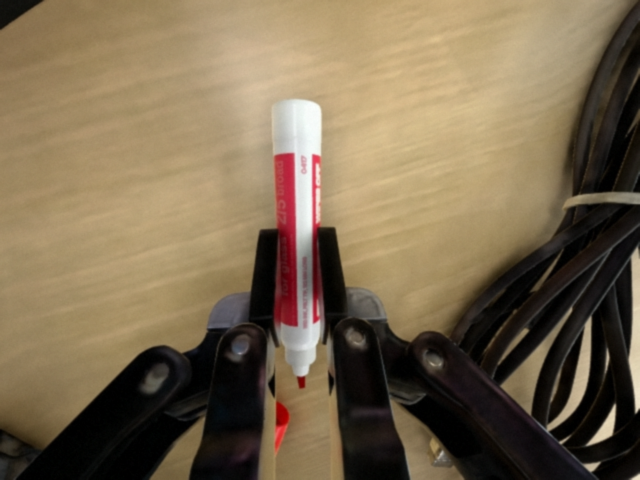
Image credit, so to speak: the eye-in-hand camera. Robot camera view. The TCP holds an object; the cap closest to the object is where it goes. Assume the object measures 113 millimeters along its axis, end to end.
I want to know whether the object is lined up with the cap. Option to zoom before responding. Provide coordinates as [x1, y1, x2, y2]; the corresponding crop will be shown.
[180, 280, 380, 480]
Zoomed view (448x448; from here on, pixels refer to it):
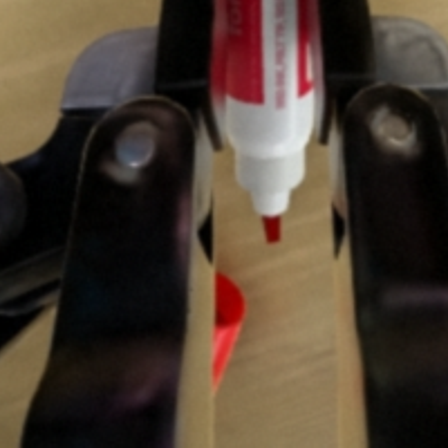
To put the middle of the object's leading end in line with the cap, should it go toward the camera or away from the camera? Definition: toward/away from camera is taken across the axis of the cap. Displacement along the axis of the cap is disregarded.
away
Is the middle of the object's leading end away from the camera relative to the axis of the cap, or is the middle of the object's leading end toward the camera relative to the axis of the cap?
toward
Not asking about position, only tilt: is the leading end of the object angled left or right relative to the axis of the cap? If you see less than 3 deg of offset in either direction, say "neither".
right
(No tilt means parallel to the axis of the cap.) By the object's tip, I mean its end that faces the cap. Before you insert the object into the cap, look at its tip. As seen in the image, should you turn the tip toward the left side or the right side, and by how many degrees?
The left side, 23 degrees
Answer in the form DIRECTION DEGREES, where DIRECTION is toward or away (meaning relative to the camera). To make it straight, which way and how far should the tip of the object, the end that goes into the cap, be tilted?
toward 6
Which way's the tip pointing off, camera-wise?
Away from the camera.
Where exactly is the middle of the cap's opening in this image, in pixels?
[214, 298]
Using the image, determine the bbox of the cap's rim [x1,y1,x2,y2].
[185, 272, 242, 325]
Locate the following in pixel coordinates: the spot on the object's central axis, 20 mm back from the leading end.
[270, 141]
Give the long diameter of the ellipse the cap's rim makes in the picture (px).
62
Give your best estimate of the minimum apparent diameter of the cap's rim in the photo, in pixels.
47
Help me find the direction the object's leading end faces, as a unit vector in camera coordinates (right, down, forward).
[0.01, 0.99, 0.14]
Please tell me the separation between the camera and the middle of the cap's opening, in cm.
16.0 cm
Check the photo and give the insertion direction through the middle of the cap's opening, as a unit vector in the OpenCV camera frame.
[-0.40, 0.91, 0.12]
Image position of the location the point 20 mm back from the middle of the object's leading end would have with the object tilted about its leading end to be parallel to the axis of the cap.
[314, 149]
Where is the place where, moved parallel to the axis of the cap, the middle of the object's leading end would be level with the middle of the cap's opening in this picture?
[211, 369]
